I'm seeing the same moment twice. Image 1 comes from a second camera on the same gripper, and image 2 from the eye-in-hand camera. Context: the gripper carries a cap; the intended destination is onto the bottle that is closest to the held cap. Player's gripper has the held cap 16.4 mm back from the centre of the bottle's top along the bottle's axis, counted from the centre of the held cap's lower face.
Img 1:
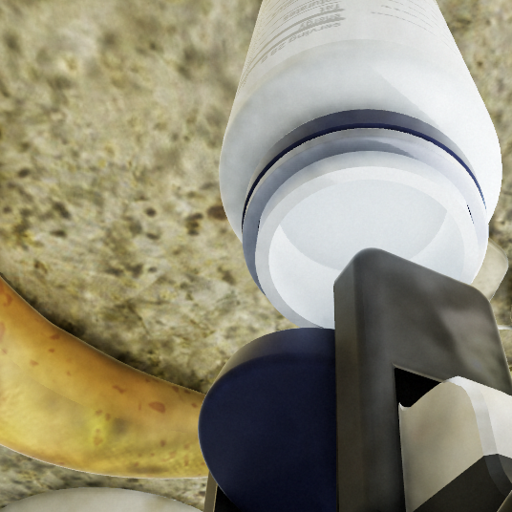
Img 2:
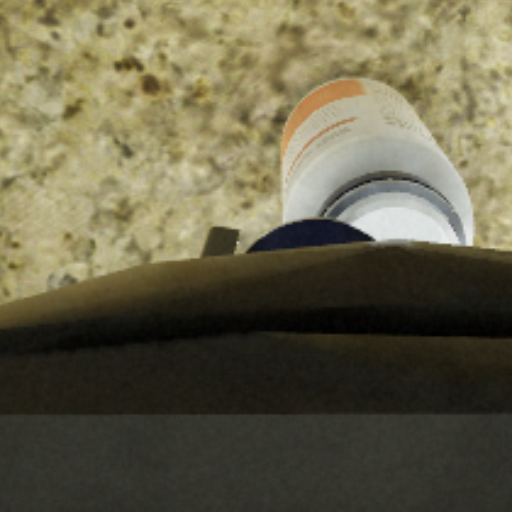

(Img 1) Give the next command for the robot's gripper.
Swing the cap's rear end 16° to the right and 6° away from the viewer, pivoting on its leading end. Move the cap 5.2 mm to the right and 18.2 mm toward the viewer. Then guide it straight on.
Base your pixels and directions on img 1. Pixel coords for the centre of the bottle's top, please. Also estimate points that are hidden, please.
(366, 263)
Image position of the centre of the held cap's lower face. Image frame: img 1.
(339, 435)
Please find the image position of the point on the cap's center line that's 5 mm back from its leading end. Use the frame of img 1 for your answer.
(329, 462)
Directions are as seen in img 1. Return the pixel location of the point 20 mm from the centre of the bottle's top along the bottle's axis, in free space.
(375, 364)
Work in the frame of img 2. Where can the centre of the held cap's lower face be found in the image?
(314, 311)
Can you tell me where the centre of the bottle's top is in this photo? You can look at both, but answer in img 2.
(392, 267)
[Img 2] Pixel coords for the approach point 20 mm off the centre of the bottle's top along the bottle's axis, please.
(406, 309)
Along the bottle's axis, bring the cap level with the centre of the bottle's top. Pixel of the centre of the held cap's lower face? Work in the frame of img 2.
(310, 276)
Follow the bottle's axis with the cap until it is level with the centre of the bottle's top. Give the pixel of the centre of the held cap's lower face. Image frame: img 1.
(337, 351)
